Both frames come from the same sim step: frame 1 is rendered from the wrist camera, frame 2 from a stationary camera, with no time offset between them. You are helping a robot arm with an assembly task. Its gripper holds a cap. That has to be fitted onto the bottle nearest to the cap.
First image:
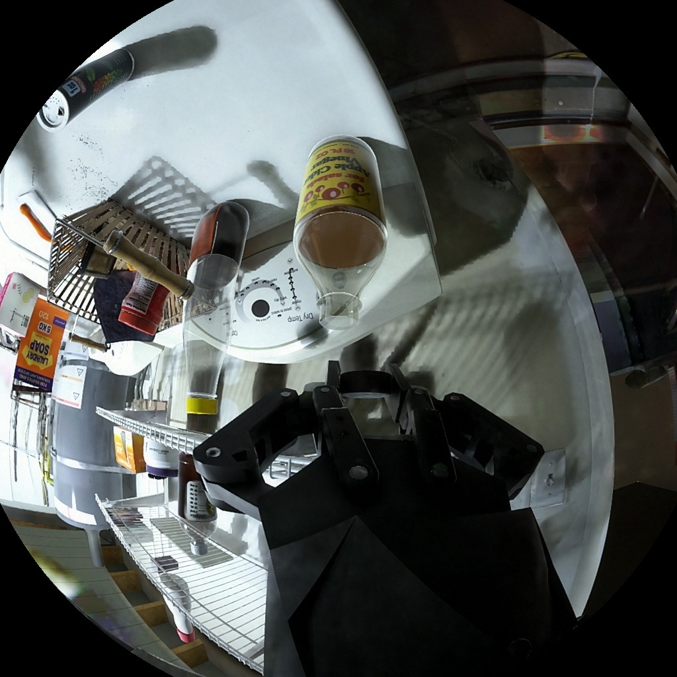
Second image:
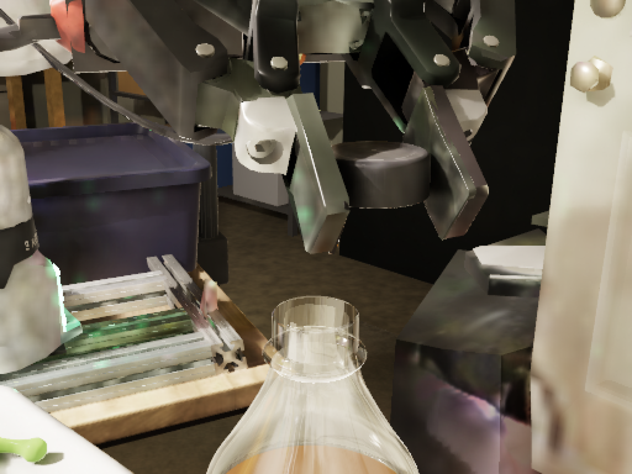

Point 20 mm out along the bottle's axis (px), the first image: [338, 354]
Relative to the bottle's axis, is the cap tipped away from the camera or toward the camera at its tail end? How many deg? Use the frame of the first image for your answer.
0 degrees
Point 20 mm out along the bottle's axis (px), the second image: [316, 243]
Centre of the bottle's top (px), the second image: [315, 311]
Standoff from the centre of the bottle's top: 33 mm
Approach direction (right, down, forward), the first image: [0.01, -0.94, 0.34]
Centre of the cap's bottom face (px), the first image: [366, 375]
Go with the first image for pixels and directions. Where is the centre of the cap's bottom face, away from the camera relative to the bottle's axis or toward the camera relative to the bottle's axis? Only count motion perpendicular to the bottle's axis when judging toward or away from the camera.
Away
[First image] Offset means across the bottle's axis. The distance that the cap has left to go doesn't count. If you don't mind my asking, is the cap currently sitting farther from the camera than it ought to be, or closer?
farther
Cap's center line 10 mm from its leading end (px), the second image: [374, 156]
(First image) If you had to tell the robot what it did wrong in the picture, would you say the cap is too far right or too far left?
I'd say it's too far right.
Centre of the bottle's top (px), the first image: [338, 323]
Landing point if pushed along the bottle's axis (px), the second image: [368, 304]
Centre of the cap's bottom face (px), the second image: [373, 193]
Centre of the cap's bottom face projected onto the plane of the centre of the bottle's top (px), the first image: [365, 324]
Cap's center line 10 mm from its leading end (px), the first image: [365, 392]
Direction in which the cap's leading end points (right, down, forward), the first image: [0.04, -0.94, 0.34]
